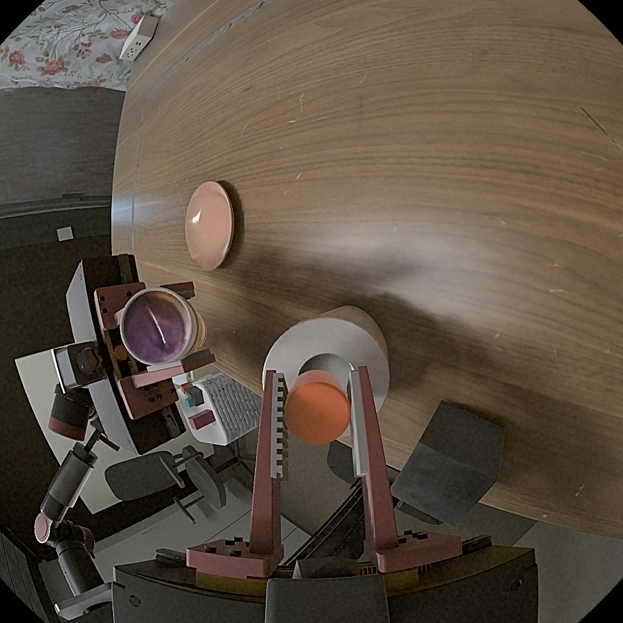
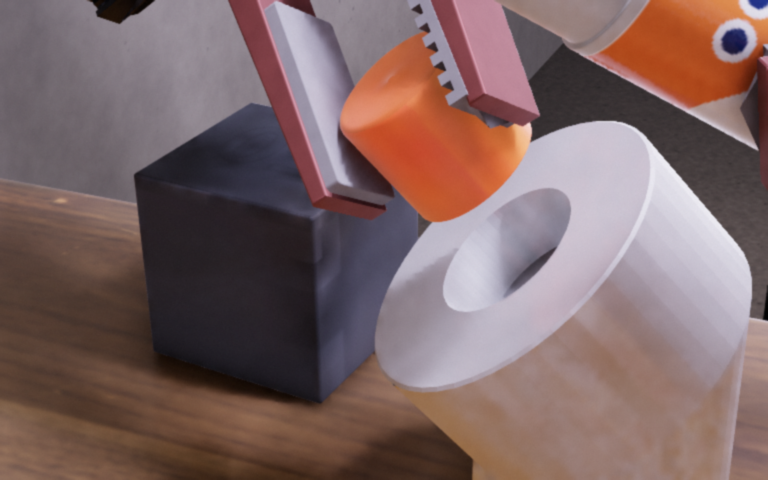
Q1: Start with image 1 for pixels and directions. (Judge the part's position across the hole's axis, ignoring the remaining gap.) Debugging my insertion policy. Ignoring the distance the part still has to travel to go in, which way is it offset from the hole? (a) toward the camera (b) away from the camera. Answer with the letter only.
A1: b

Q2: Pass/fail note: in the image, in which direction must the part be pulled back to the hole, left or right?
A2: Right
